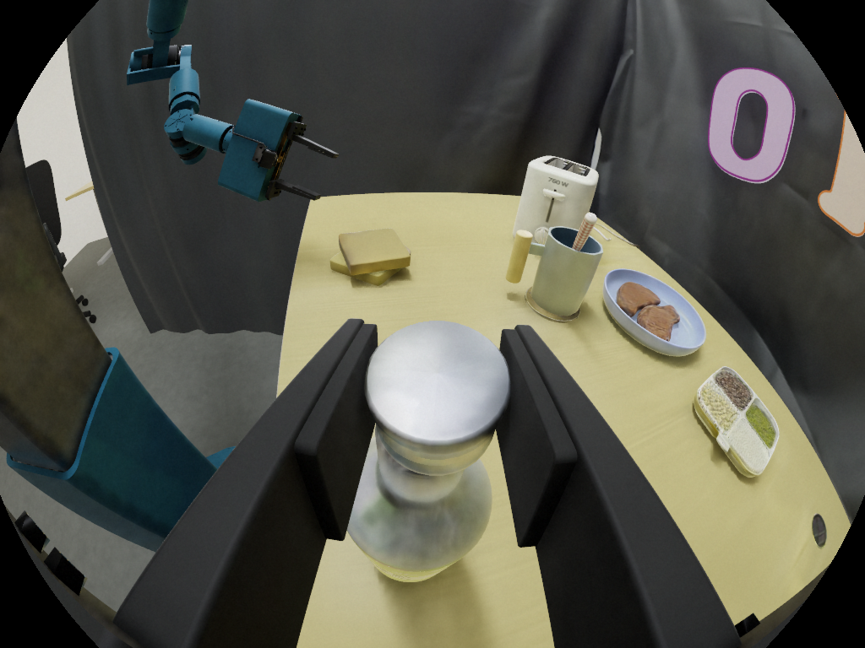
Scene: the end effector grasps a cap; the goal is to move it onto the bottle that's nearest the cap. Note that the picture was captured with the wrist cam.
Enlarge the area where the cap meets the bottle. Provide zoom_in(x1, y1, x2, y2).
zoom_in(330, 350, 520, 540)
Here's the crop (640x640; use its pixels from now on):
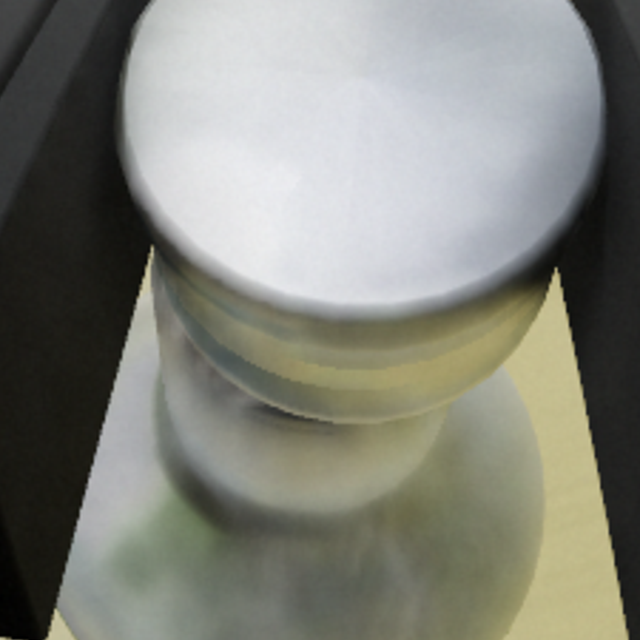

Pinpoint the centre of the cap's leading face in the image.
(355, 239)

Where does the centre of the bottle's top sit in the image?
(322, 271)

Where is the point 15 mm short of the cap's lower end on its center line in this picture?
(360, 141)

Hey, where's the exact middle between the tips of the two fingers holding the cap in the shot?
(362, 63)

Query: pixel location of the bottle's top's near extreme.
(294, 428)

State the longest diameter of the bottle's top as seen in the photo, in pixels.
342 px

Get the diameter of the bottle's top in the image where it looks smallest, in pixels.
290 px

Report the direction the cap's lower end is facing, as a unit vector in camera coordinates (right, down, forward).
[-0.01, 0.66, 0.75]

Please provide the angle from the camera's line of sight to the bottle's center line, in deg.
30 deg

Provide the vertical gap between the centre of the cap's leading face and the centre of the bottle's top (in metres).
0.0066 m

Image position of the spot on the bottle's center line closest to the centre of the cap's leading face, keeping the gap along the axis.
(328, 228)

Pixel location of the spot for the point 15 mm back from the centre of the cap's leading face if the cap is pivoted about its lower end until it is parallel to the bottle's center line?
(378, 117)

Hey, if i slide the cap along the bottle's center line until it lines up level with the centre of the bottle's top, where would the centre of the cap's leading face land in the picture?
(347, 281)

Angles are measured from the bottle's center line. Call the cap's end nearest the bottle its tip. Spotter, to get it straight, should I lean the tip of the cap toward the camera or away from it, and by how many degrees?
Toward the camera, 8°

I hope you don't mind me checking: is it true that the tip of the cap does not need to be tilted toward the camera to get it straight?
No

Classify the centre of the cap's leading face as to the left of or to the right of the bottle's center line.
Right

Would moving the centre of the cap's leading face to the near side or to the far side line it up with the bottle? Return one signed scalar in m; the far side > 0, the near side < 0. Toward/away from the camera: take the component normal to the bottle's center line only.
0.0005
